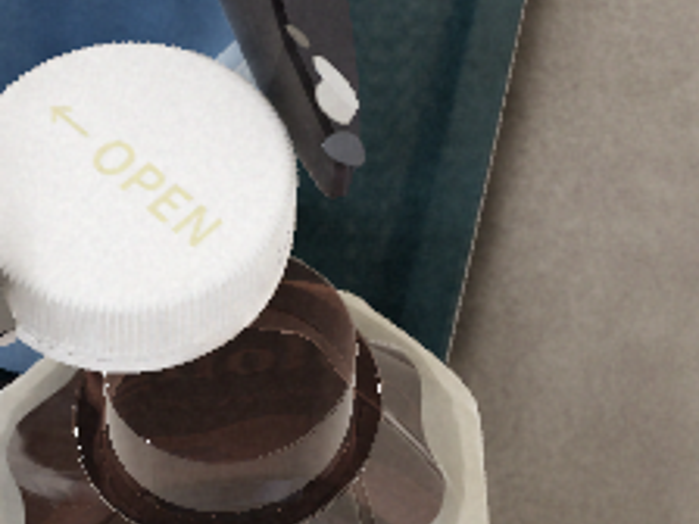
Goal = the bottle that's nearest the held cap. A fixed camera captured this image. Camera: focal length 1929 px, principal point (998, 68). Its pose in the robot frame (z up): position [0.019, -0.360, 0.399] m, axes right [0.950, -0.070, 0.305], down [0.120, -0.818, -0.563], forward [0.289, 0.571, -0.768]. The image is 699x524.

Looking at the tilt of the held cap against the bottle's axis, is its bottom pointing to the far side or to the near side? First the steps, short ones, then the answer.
If it were straight, the held cap would be seen about 30° from end-on
It's seen about 26° from end-on
Its back end leans 30 - 26 = 4° to the near side, so its bottom points to the far side
Answer: far side
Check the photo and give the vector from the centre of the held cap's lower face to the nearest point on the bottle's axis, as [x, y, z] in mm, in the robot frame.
[10.9, -10.5, 0.0]
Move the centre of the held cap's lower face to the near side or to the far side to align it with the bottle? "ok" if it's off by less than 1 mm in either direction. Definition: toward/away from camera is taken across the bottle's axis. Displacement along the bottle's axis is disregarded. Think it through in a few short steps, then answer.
Bottom at (135, 237), bottle at (231, 350)
Gap along the axis ≈ 2.9 mm
Pushed straight on, it lands at (136, 251)
Its miss has a component of 106.1 px to the far side
Scale that way ≈ 8.58 px/mm
Offset = 106.1 / 8.58 = 12.4 mm
Answer: near side
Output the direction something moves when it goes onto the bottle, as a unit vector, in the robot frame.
[0.00, 0.00, -1.00]
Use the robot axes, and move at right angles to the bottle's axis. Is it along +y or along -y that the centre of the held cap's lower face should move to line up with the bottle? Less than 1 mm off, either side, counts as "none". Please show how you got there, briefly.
Move right ≈ 8.7 mm, along [0.98, 0.19, 0.00]
Move to the far side ≈ -12.4 mm, along [-0.19, 0.98, 0.00]
y: 8.7 × 0.19 + -12.4 × 0.98 = -10.5 mm
Answer: -y
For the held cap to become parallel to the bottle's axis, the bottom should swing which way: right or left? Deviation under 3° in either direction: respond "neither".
neither
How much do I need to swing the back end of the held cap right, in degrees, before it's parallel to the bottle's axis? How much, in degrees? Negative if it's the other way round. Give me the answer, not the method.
-1
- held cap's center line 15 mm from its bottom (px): (133, 169)
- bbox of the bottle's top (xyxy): [100, 245, 357, 462]
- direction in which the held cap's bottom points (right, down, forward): [-0.34, 0.50, 0.79]
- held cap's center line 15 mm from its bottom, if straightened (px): (128, 160)
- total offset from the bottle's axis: 15.1 mm
